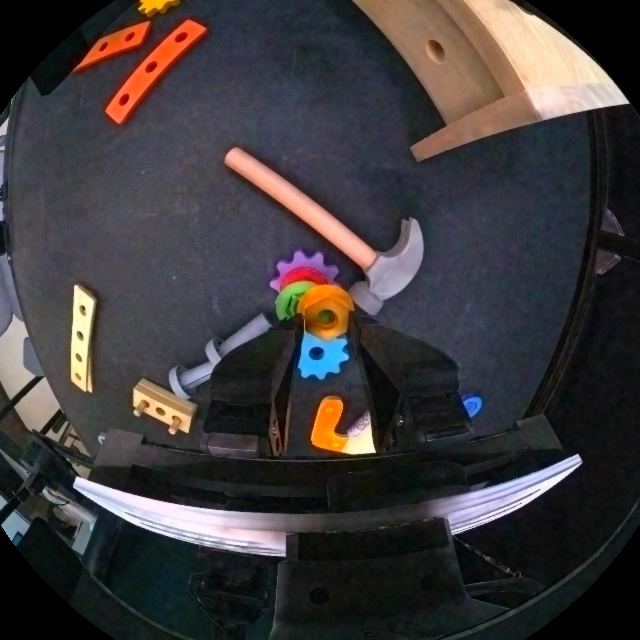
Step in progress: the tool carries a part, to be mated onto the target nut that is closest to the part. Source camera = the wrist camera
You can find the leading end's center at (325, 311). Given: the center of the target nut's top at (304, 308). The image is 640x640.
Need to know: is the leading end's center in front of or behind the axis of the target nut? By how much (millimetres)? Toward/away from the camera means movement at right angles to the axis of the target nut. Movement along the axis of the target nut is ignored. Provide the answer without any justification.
behind, 1 mm

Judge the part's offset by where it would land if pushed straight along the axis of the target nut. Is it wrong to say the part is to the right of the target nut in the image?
No

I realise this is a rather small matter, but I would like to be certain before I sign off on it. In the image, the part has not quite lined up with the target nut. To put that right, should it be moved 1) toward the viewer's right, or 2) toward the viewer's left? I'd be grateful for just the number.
2

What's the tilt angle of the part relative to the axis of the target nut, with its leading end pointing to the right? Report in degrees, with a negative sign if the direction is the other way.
-0.4
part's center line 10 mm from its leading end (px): (326, 318)
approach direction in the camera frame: [-0.02, -0.41, 0.91]
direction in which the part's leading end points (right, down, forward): [-0.03, -0.41, 0.91]
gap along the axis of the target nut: 3 mm
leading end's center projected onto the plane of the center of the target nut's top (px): (325, 309)
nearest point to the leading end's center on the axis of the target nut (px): (303, 310)
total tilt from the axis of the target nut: 0.5°
